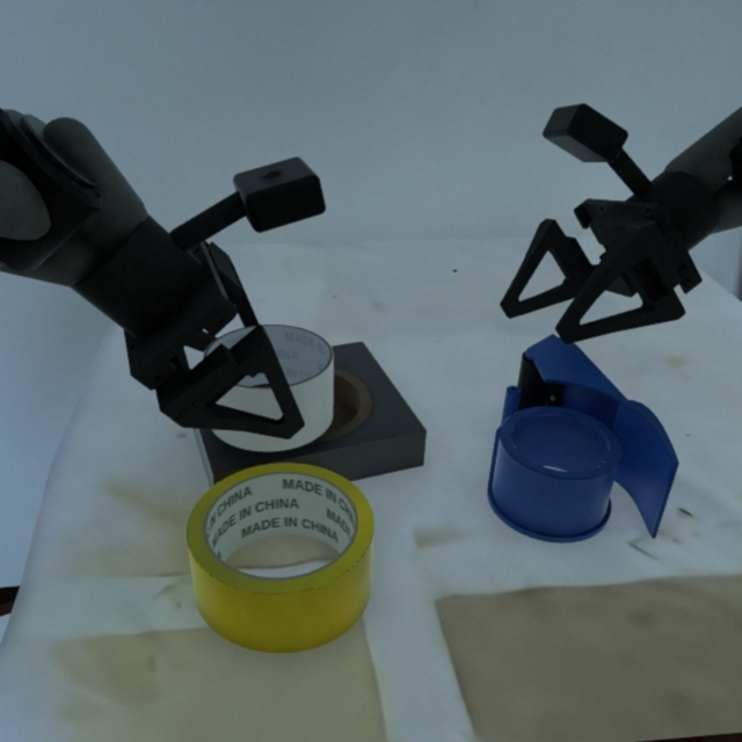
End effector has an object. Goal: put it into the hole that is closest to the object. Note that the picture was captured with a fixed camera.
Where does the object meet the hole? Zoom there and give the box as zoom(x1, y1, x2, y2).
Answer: zoom(100, 280, 410, 590)
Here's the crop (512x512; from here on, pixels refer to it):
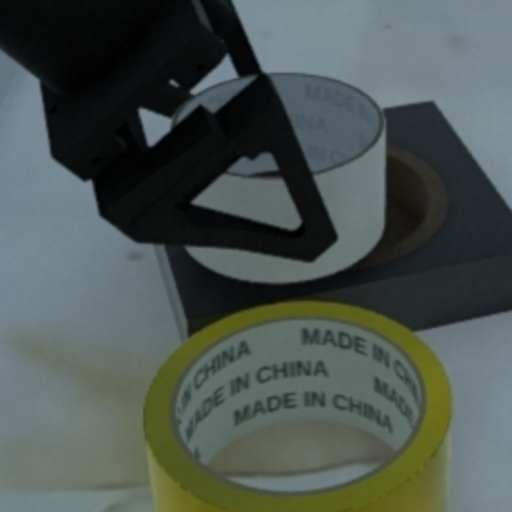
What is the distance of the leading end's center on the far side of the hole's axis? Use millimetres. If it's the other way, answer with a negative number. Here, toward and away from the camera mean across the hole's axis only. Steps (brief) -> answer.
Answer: Leading end at (283, 221), hole at (330, 198)
Gap along the axis ≈ 3.0 mm
Pushed straight in, it lands at (283, 227)
Its miss has a component of 26.6 px toward the camera
Scale that way ≈ 1.42 px/mm
Offset = 26.6 / 1.42 = 18.7 mm
Answer: -18.7
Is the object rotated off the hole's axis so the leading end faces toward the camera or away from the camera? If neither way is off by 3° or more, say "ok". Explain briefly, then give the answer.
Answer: Leading end at (283, 221)
20 mm back along its center line: (281, 178)
If it were straight, that would be at (280, 178)
The difference has a component of 0.4 px away from the camera
At about 1.43 px/mm, that's 0.4 / 1.43 = 0.3 mm
Its top leans asin(0.3 / 20) = 1° that way, so its leading end points toward the camera
Answer: ok
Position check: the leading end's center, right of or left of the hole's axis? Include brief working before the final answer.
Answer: Leading end at (283, 221), hole at (330, 198)
Gap along the axis ≈ 3.0 mm
Pushed straight in, it lands at (283, 227)
Its miss has a component of 47.9 px left
Scale that way ≈ 2.48 px/mm
Offset = 47.9 / 2.48 = 19.3 mm
Answer: Left
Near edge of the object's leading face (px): (283, 283)
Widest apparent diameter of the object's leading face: 204 px
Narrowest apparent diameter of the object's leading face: 115 px
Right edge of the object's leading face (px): (384, 217)
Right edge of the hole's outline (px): (429, 194)
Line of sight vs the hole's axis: 56°
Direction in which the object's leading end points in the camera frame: [-0.03, 0.85, 0.52]
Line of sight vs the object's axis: 55°
